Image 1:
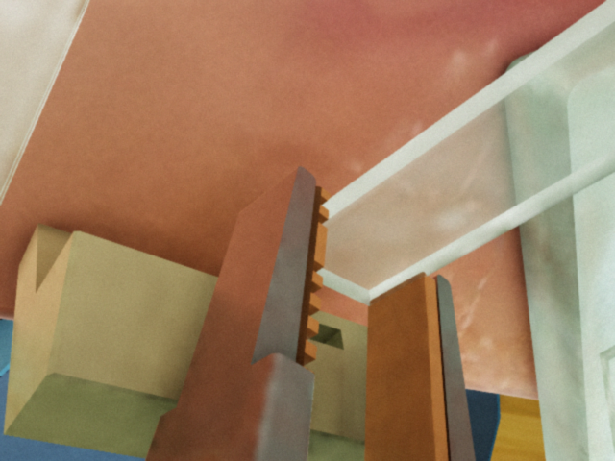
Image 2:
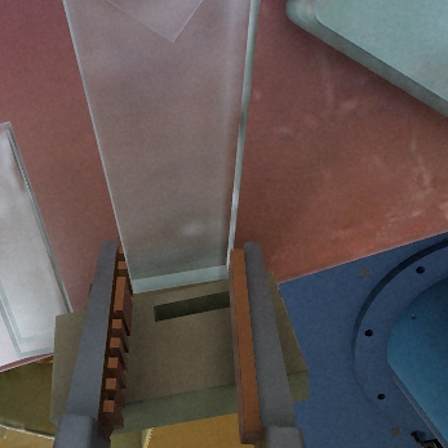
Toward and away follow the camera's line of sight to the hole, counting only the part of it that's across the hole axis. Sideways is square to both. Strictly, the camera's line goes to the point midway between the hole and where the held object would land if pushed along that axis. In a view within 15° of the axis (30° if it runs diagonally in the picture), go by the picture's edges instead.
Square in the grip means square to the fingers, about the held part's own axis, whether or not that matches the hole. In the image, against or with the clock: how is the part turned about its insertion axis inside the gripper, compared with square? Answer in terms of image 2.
against the clock
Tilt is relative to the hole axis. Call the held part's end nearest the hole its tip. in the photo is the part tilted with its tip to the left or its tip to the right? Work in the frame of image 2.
left
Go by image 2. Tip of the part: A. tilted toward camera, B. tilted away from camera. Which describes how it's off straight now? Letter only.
B
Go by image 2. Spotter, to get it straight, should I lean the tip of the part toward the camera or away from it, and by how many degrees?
Toward the camera, 7°
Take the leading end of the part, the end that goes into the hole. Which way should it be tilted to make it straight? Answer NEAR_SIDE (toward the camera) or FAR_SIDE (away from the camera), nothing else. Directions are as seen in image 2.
NEAR_SIDE
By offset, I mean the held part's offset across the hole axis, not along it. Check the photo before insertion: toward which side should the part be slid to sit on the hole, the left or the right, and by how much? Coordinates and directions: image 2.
The right, 3 mm
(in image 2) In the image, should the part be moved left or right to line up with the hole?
Right
